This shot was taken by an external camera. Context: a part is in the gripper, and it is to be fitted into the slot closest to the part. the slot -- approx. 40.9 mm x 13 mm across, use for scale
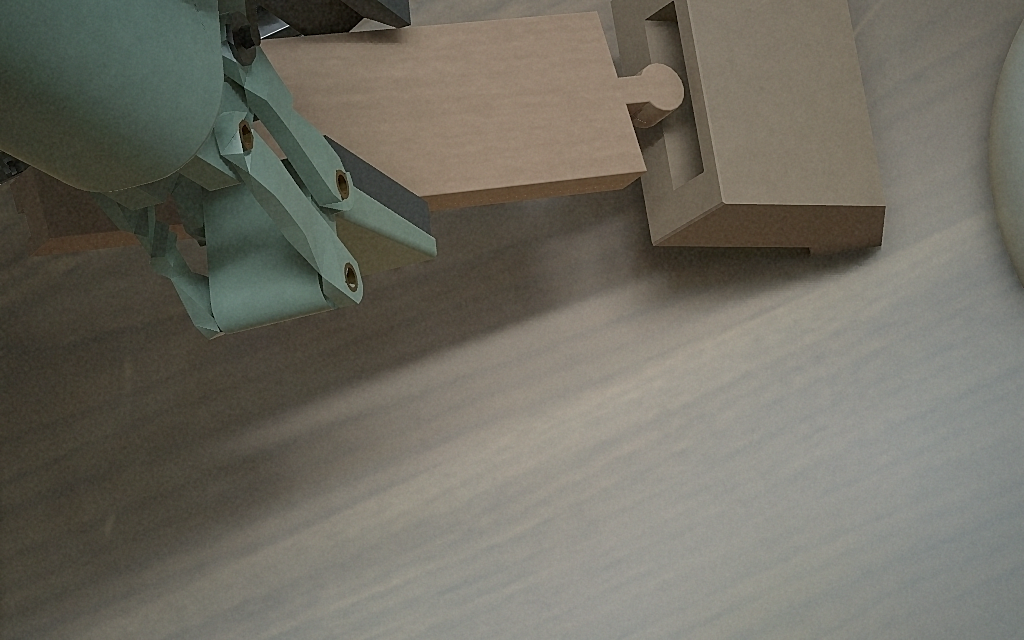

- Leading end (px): (670, 93)
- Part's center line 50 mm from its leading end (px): (487, 111)
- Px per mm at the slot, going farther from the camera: 2.5
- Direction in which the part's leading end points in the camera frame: [0.82, -0.11, 0.56]
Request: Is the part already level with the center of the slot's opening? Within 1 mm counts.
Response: Yes
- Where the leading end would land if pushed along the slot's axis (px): (674, 93)
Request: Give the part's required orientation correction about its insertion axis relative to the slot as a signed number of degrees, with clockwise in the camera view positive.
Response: 3°
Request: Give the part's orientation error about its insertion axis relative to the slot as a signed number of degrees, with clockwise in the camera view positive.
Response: -3°
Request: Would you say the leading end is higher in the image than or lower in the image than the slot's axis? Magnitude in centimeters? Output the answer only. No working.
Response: Higher, 0.03 cm
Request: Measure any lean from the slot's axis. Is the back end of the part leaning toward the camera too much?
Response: Yes
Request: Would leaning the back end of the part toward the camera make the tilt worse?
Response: Yes
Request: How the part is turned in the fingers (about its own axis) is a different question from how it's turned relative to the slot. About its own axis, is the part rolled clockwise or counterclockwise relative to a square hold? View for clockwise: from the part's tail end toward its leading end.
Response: Counterclockwise
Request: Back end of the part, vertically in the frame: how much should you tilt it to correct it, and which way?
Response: 6°, up
